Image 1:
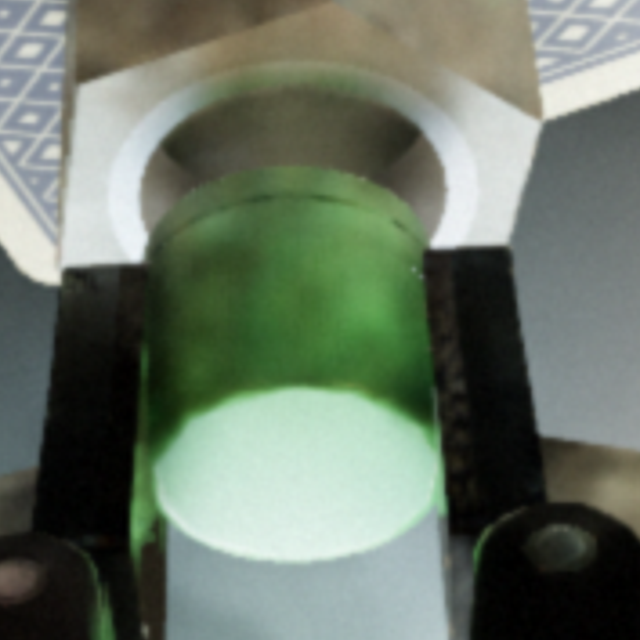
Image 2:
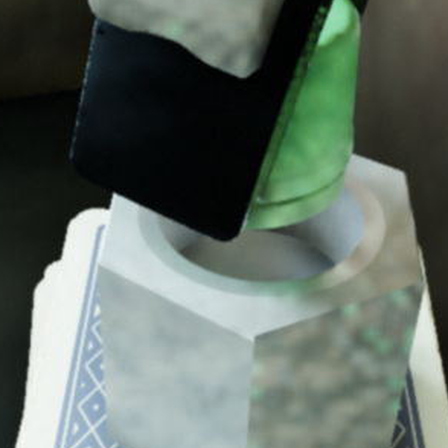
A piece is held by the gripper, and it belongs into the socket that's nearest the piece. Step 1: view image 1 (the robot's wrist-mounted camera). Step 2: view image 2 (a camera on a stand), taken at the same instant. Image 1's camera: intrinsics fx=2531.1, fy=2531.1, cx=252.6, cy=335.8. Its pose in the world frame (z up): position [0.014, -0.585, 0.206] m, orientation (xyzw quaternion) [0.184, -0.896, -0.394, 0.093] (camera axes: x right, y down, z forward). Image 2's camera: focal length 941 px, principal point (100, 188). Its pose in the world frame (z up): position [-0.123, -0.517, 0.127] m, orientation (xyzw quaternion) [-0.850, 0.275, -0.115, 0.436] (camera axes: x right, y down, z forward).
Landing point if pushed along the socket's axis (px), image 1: (285, 219)
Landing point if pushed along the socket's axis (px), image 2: (243, 205)
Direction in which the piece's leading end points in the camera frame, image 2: [0.07, 0.81, 0.58]
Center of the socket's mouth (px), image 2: (259, 213)
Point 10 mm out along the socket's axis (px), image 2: (263, 149)
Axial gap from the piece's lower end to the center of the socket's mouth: 6 mm
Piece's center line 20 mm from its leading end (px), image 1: (295, 451)
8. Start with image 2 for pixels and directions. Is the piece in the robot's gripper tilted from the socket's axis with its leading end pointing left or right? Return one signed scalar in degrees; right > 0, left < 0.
2
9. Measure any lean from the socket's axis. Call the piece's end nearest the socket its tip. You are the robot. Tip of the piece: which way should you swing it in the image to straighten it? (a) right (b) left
b
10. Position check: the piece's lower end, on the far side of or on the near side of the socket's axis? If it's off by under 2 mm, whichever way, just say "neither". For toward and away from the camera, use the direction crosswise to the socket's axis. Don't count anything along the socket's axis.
neither
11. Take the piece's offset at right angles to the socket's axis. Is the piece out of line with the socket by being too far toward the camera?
No
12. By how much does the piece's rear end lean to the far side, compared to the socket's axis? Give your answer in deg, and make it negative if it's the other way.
1
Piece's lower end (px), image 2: (245, 170)
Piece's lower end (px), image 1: (287, 266)
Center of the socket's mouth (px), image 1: (293, 199)
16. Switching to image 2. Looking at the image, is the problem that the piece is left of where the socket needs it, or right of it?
It's left of it.
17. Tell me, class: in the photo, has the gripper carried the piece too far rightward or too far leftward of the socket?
It has carried it too far leftward.
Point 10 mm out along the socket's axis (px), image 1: (297, 283)
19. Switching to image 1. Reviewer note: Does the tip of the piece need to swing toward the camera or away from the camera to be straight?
The tip needs to swing 2° away from the camera.
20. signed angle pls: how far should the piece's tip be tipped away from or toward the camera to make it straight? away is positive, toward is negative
+2°
